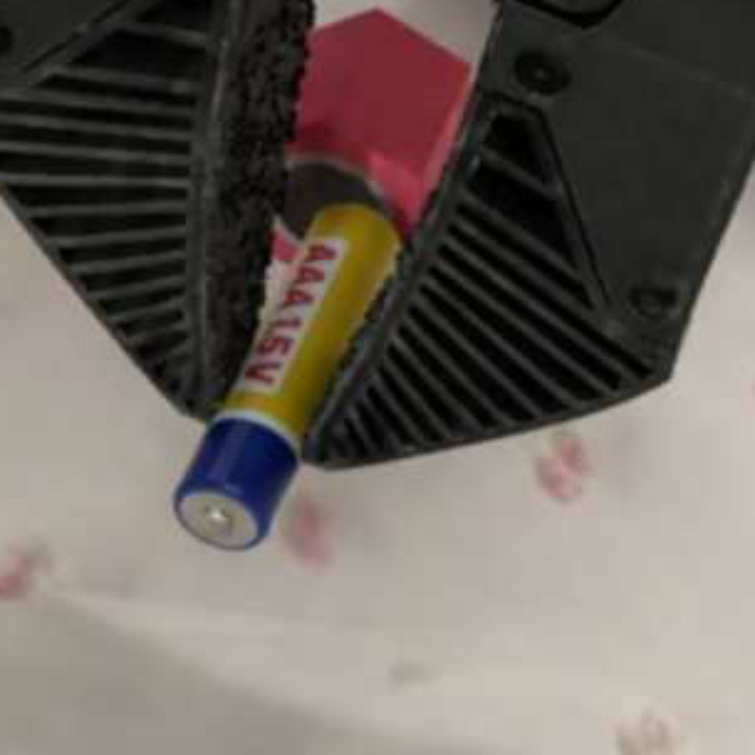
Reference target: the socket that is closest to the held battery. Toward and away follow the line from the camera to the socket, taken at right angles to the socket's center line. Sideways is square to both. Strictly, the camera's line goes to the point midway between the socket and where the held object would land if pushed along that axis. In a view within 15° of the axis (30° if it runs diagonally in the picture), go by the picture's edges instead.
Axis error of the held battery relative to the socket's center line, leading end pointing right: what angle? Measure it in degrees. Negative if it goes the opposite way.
+0.7

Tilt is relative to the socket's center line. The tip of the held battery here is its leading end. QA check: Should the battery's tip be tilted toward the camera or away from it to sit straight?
The tip should be tilted 3.1° away from the camera.
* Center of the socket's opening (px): (327, 208)
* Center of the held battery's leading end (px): (358, 234)
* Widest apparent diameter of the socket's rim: 115 px
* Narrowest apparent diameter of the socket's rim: 83 px
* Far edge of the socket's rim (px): (310, 245)
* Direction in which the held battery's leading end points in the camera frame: [0.22, -0.67, 0.71]
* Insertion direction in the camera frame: [0.19, -0.64, 0.74]
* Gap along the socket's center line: 2 mm
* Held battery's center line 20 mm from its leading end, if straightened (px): (303, 352)
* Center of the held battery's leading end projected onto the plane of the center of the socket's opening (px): (365, 220)
